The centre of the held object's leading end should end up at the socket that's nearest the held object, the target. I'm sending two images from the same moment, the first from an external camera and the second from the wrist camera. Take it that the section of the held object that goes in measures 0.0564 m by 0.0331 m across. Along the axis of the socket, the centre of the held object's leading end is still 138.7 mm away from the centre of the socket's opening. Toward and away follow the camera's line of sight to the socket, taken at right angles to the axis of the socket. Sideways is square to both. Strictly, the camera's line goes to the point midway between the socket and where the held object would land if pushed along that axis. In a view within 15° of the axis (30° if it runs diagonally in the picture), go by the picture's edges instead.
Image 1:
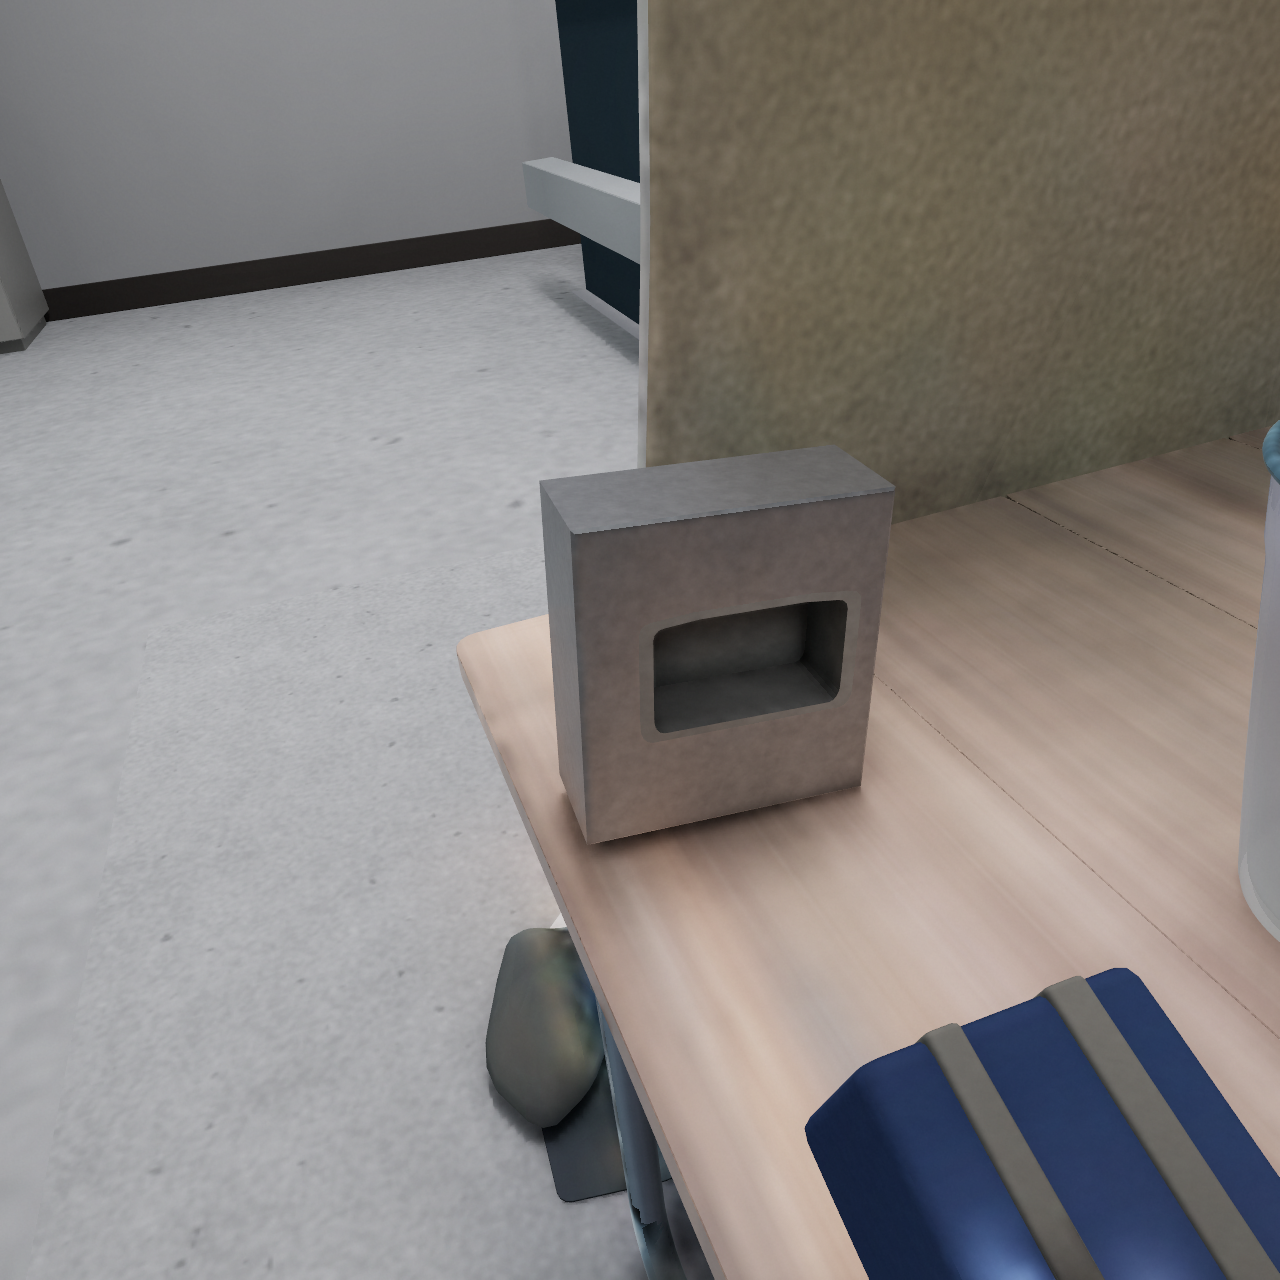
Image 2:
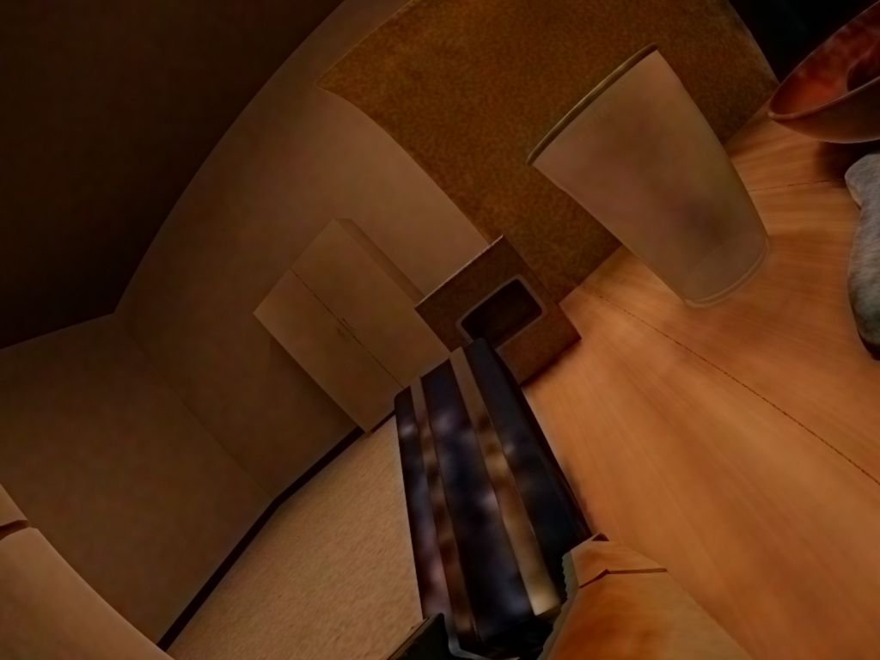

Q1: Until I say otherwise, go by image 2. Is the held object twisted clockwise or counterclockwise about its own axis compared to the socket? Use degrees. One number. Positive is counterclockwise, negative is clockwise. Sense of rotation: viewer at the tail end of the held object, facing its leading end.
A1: -5
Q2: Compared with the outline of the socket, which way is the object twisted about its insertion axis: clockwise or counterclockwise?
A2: It's twisted clockwise.
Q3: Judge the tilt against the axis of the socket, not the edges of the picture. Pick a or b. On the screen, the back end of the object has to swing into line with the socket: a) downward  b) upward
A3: b
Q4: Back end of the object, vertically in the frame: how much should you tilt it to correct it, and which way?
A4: 13°, up
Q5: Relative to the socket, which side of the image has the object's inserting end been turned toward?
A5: Left
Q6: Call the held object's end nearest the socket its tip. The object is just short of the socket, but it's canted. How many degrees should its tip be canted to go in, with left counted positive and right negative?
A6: -18°
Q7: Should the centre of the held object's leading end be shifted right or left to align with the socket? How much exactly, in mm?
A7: Right, 20.9 mm
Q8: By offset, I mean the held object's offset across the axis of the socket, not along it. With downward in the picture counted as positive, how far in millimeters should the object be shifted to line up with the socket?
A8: -5.0 mm
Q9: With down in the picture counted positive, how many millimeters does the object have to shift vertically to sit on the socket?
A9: -5.0 mm
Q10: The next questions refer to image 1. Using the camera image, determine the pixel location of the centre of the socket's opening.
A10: (751, 665)
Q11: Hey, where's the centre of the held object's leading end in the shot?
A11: (963, 1039)
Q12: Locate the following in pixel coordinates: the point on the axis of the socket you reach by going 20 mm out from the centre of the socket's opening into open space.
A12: (779, 701)
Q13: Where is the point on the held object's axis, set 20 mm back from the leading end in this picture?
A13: (1032, 1160)
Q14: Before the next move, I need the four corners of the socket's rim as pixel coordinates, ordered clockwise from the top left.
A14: (653, 627), (849, 595), (838, 700), (654, 735)
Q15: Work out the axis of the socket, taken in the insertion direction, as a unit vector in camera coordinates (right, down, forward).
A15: [-0.29, -0.47, 0.83]
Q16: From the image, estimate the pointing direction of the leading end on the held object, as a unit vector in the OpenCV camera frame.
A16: [-0.36, -0.74, 0.57]
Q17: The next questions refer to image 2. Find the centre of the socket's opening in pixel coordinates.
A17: (501, 317)
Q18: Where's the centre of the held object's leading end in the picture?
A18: (452, 384)
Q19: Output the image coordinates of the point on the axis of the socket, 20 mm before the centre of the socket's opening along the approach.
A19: (500, 322)
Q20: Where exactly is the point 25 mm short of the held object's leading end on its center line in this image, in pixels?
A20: (461, 413)
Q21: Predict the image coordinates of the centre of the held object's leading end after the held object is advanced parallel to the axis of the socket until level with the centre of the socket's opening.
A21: (475, 322)
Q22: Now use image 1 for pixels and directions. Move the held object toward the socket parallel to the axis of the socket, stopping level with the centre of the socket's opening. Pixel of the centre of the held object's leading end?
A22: (689, 647)
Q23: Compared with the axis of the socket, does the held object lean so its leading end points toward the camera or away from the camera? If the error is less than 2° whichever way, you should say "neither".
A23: Toward
